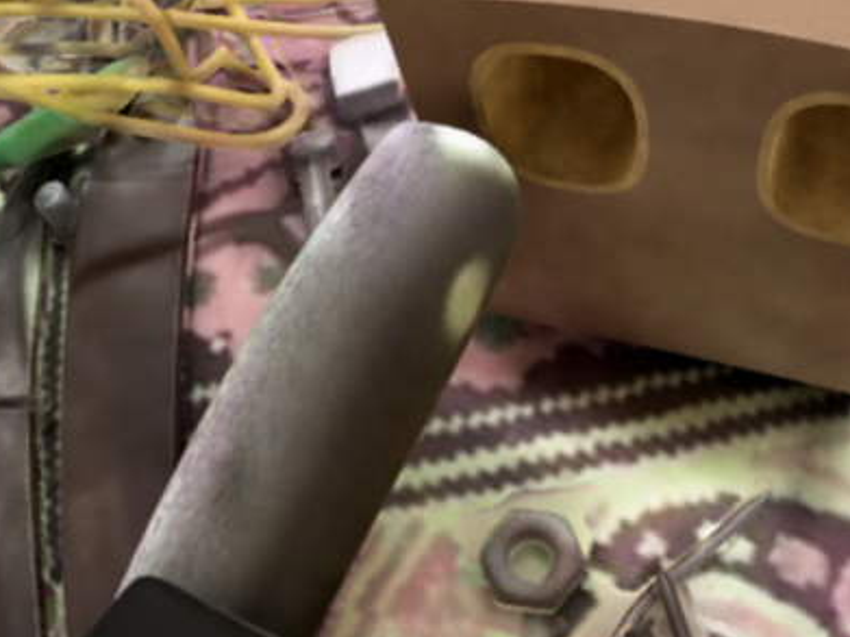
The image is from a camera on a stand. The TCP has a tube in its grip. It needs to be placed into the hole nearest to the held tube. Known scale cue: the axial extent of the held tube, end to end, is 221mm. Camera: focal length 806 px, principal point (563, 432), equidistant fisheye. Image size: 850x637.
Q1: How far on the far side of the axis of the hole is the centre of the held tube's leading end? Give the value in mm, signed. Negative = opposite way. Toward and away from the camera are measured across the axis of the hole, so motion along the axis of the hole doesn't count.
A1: 3.4

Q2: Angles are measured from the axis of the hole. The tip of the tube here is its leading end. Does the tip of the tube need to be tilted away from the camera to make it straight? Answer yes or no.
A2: yes

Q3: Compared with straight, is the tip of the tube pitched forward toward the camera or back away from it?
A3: The tip is pitched forward toward the camera.
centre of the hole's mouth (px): (559, 123)
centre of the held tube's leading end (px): (461, 176)
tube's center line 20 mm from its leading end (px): (369, 330)
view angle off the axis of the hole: 50°
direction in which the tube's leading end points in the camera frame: [0.40, -0.87, 0.31]
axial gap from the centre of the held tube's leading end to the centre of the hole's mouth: 9.3 mm
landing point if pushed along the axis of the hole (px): (490, 115)
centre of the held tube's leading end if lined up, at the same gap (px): (533, 186)
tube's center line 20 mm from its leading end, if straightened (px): (390, 335)
